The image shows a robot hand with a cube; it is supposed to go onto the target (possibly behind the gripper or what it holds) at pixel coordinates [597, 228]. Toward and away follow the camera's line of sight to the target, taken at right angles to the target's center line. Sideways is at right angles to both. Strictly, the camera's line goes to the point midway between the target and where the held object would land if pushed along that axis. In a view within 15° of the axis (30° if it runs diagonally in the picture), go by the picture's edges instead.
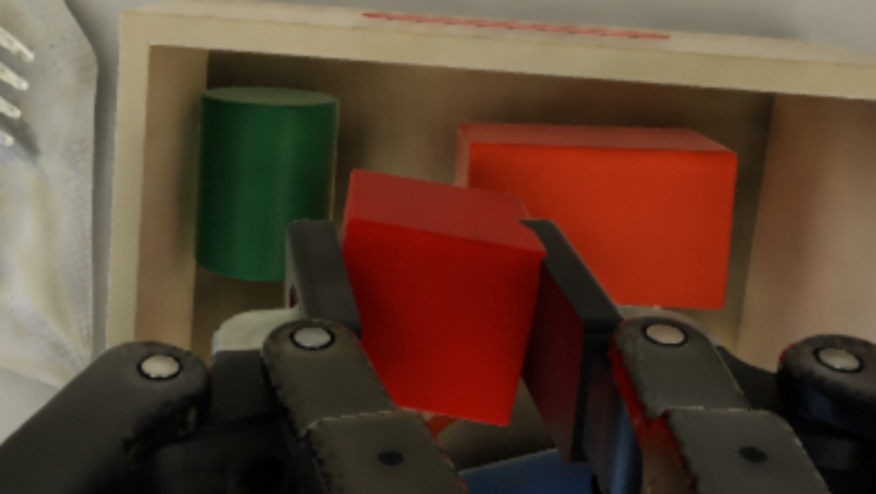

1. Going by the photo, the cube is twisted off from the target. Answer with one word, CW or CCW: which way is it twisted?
CW
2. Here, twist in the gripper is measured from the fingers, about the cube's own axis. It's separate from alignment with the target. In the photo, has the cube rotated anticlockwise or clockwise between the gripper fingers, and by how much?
It has rotated 8° clockwise between the fingers.
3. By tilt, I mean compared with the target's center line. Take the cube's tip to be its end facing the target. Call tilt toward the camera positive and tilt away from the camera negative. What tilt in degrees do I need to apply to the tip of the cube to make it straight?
-4°
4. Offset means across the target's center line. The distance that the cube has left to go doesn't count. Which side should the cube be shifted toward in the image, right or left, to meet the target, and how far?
Right, 30 mm
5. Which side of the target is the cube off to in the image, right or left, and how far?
Left, 30 mm
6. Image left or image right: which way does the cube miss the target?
Image left
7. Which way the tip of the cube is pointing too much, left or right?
It points too much to the right.
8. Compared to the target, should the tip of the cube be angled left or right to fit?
Left.
